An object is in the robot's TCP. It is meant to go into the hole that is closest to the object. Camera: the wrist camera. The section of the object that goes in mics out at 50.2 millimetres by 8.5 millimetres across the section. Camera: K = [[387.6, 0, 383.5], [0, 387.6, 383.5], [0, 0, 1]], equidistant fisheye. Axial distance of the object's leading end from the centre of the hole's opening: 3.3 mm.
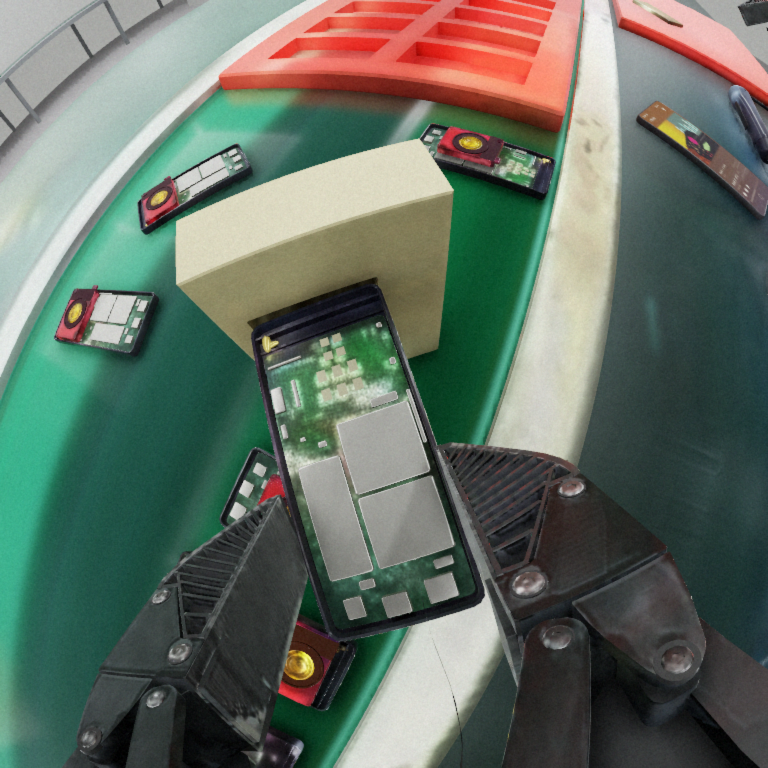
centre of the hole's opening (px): x=313, y=304
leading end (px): x=314, y=308
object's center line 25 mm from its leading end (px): x=331, y=369
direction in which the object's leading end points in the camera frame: [-0.30, -0.90, 0.31]
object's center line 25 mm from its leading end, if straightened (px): x=331, y=369
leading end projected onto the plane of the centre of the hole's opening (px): x=312, y=301

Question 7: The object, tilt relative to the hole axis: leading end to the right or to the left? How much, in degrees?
0°

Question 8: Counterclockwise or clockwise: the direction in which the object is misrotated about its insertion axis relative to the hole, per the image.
counterclockwise

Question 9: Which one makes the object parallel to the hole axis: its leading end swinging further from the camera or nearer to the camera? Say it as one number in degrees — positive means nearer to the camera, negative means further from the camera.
0

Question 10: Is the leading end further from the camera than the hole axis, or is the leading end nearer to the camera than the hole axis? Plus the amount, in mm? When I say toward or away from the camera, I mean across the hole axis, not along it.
2 mm nearer
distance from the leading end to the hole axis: 2 mm
